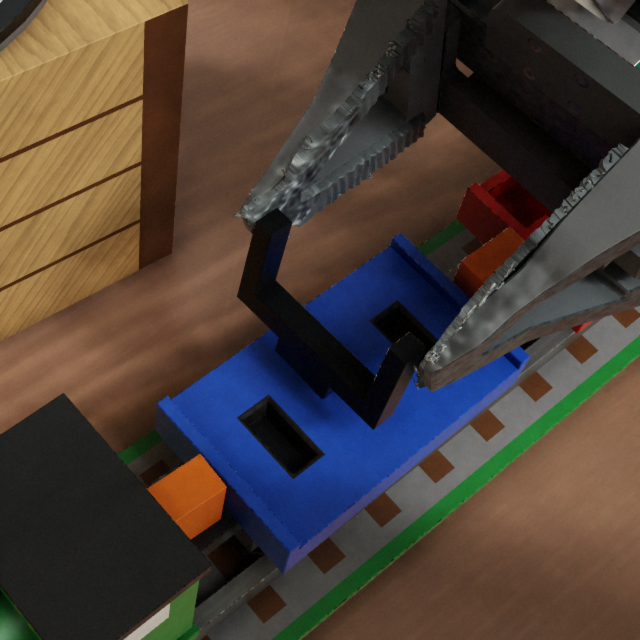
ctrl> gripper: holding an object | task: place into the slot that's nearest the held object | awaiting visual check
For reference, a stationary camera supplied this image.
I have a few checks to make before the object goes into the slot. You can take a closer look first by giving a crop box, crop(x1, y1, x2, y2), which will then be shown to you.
crop(150, 220, 480, 550)
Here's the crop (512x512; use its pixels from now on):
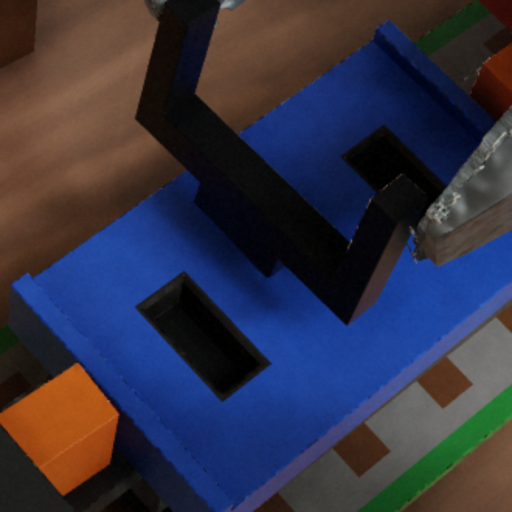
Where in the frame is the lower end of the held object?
(243, 234)
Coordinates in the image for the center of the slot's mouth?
(202, 335)
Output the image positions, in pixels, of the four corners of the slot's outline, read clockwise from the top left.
(143, 307), (183, 278), (263, 362), (222, 394)
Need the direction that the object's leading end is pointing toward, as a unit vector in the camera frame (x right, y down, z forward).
[-0.20, 0.55, 0.81]
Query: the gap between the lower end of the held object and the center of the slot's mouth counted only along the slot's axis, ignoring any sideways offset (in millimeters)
10.8 mm
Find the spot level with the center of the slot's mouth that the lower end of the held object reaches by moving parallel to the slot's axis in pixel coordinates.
(236, 262)
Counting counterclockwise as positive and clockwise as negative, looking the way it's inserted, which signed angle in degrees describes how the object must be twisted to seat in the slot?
-2°
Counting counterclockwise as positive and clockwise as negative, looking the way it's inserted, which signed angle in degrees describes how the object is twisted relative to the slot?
2°
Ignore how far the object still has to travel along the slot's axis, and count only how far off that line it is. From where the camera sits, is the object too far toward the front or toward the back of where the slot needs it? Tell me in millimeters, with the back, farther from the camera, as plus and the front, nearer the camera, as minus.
+16.1 mm
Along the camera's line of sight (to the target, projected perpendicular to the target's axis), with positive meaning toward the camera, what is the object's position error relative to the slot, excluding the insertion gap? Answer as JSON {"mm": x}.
{"mm": -16.1}
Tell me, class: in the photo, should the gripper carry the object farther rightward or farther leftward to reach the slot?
It should carry it farther leftward.
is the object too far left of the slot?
no
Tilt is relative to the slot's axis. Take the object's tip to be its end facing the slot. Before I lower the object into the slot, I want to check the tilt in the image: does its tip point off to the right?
No
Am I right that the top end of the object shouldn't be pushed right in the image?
Yes
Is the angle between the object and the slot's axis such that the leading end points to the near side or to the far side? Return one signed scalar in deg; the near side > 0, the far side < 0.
3
